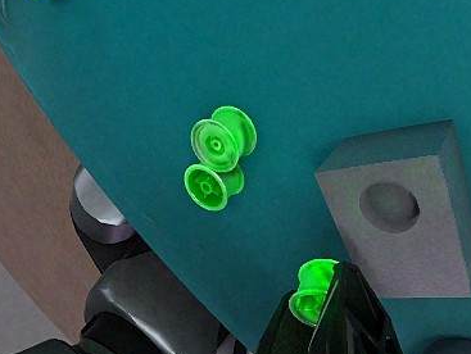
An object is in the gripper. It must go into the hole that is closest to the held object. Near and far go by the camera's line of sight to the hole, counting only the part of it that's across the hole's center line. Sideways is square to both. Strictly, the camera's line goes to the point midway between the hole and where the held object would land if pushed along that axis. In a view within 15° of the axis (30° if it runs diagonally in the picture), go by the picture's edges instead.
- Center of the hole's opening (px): [388, 207]
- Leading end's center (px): [330, 280]
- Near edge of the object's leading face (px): [340, 261]
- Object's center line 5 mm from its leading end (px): [326, 292]
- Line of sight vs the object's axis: 52 deg
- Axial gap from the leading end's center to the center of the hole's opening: 31 mm
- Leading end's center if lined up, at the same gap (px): [358, 265]
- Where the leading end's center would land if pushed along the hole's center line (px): [362, 223]
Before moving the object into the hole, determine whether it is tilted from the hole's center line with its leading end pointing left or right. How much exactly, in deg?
Left, 12 deg
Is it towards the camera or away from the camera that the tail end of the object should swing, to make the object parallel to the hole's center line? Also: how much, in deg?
Towards, 1 deg
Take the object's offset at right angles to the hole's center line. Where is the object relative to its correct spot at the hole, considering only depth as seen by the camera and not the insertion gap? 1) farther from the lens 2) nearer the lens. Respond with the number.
1
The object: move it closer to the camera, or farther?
Closer
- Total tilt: 12 deg
